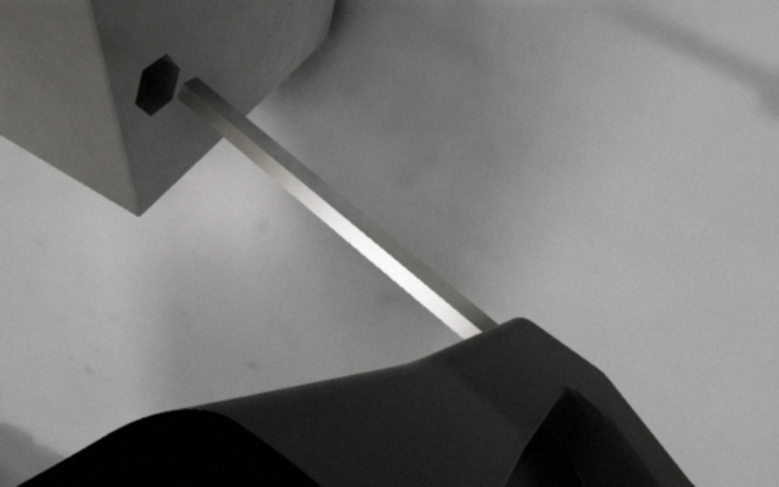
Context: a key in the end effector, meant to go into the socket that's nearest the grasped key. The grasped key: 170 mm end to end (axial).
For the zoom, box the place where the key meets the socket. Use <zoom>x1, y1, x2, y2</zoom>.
<zoom>90, 0, 400, 310</zoom>
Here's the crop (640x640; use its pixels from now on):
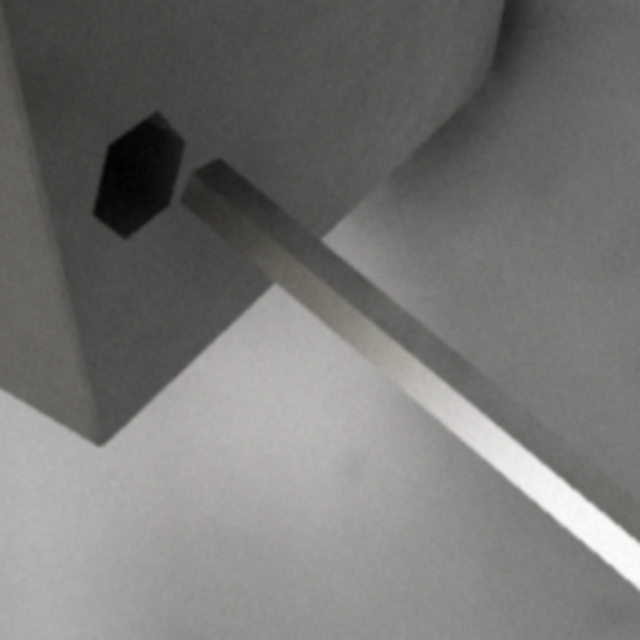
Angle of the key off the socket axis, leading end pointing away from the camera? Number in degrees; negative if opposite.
10
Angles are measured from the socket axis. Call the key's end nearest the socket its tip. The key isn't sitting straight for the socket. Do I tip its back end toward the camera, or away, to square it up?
Away
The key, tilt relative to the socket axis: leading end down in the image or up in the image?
Up
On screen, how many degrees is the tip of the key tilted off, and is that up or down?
9°, up
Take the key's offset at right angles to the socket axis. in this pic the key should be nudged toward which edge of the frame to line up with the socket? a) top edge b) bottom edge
b
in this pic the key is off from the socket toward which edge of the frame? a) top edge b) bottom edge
a
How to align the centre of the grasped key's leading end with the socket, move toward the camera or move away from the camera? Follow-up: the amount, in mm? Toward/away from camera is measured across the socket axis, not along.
Away, 2 mm
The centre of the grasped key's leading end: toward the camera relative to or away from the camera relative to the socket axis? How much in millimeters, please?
Toward, 2 mm
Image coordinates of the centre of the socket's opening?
x=141, y=177
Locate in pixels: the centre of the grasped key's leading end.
x=208, y=187
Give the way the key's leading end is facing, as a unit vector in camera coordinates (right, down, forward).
[-0.76, -0.63, 0.18]
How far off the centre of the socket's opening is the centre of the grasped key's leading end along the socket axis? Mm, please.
6 mm
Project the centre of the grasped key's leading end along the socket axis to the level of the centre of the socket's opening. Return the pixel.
x=140, y=148
